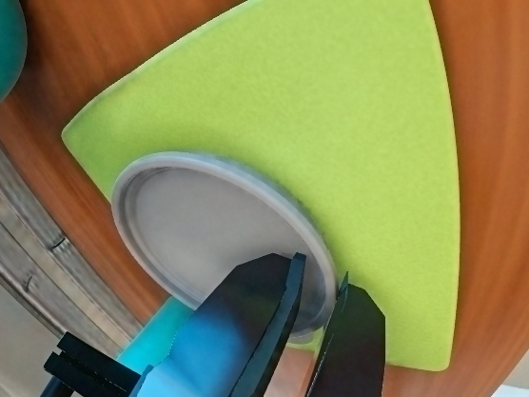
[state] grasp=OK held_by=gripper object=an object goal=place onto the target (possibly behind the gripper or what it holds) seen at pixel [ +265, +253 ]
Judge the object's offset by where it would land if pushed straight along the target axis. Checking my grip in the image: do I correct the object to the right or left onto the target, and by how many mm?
Right, 10.0 mm
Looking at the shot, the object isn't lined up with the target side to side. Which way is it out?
Left
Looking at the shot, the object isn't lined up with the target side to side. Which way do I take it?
Right
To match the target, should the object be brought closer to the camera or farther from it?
Closer
